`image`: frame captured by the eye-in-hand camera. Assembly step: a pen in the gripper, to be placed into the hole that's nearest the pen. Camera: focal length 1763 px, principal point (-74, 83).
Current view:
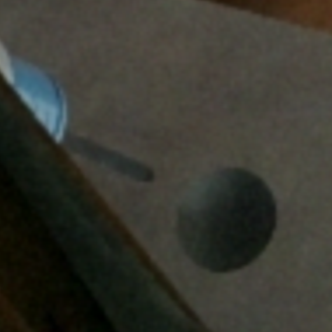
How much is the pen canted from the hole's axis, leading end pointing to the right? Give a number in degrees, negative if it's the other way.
2

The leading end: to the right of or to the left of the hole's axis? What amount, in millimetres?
Left, 1 mm

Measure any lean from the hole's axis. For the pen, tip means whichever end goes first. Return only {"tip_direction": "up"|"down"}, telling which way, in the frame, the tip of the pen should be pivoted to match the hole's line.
{"tip_direction": "down"}

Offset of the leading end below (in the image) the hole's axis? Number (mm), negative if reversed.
0
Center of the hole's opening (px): (225, 219)
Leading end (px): (150, 177)
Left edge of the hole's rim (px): (176, 229)
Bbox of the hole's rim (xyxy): [176, 167, 276, 272]
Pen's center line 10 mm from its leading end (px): (99, 154)
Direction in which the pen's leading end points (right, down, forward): [0.57, 0.25, 0.78]

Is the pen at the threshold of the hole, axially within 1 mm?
No
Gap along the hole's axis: 16 mm
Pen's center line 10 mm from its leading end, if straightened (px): (101, 145)
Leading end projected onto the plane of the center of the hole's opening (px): (220, 221)
